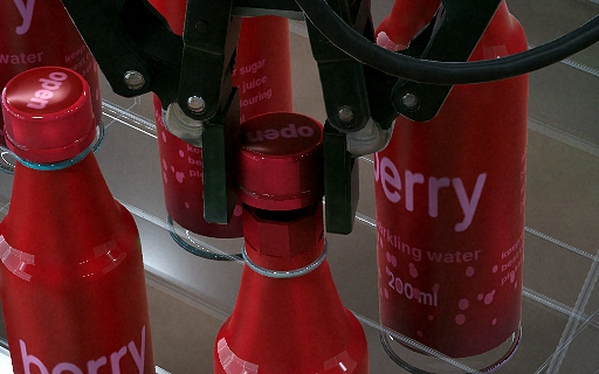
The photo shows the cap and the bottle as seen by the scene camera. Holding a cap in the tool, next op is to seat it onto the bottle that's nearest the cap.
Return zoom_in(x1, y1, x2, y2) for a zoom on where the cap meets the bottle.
zoom_in(200, 90, 380, 270)
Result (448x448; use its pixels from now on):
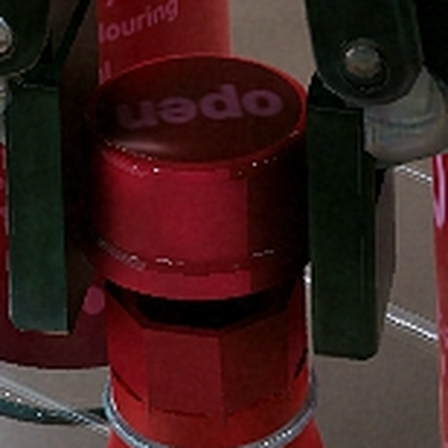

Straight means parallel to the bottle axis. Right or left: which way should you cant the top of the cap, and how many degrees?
Left, 2 degrees

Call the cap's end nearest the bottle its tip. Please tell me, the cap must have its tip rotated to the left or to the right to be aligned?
To the right.

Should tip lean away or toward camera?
away

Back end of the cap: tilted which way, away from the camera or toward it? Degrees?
Away from the camera, 7°

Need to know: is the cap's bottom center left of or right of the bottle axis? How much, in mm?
0.1 mm right

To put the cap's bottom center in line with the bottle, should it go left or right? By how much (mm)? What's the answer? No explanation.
0.1 mm left
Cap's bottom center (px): [202, 233]
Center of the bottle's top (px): [203, 274]
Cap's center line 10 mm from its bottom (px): [199, 162]
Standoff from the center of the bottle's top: 5.7 mm
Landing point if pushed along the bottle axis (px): [204, 270]
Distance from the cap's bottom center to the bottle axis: 0.7 mm
